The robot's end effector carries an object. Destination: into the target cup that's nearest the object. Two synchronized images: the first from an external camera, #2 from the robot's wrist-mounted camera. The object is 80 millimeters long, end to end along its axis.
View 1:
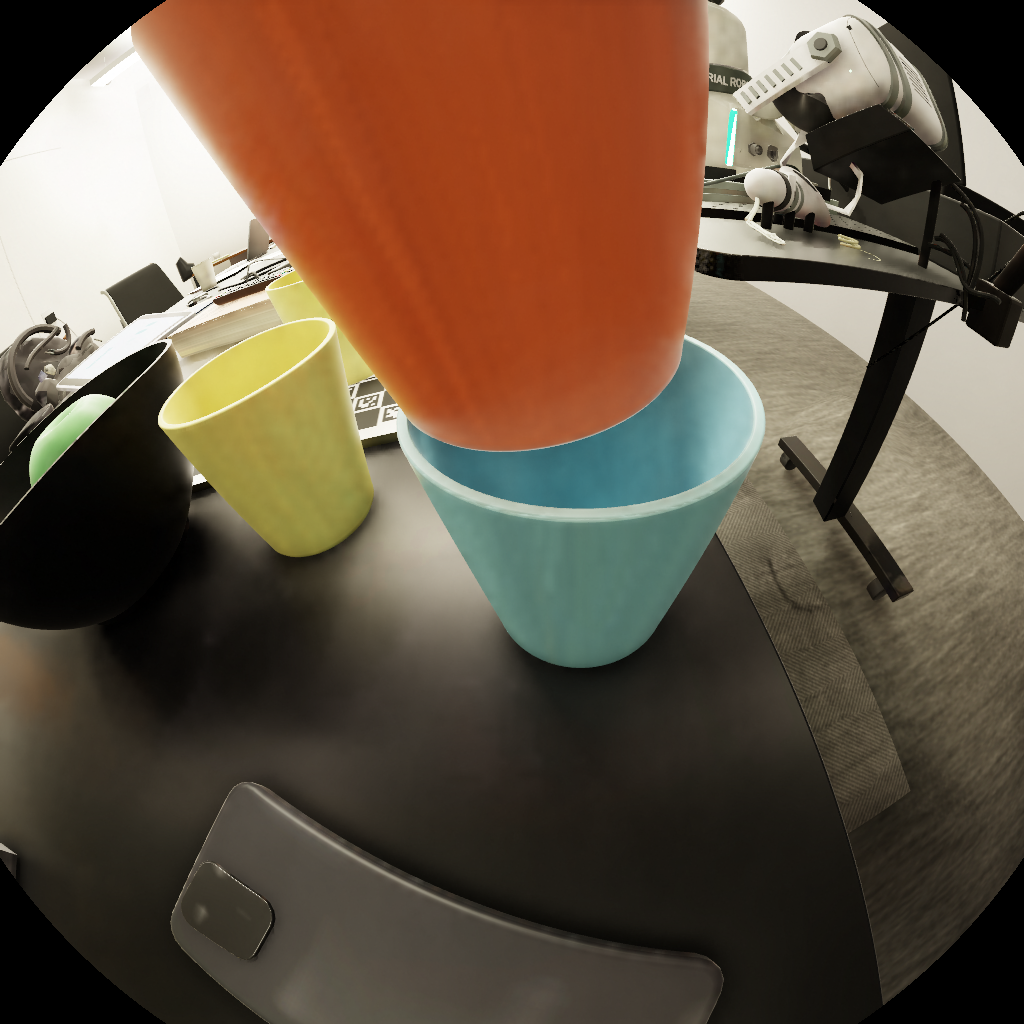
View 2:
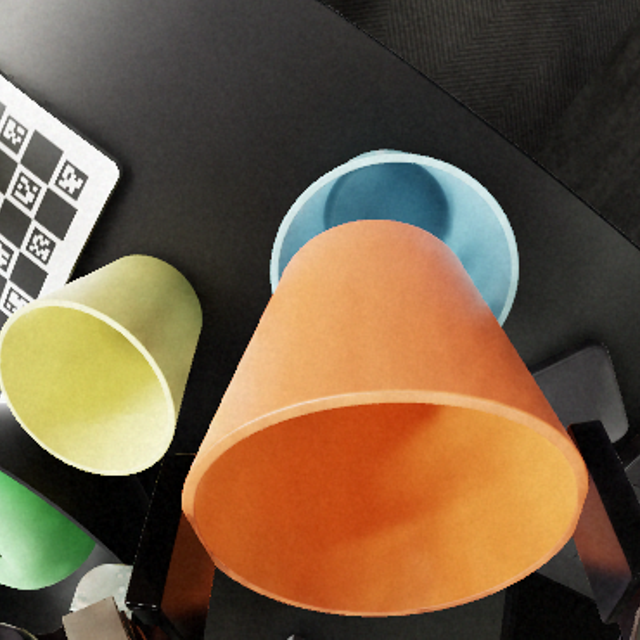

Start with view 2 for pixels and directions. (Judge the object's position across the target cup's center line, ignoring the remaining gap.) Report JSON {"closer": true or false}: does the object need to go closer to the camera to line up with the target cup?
{"closer": true}

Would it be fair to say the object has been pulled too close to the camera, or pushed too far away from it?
pushed

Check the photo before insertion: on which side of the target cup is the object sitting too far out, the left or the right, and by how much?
The left, 7 mm

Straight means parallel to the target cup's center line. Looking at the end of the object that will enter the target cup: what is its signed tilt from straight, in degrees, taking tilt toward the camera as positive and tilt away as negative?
10°

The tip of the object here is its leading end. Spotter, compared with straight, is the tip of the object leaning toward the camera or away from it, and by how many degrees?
Toward the camera, 10°

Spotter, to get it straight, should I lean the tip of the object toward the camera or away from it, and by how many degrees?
Away from the camera, 10°
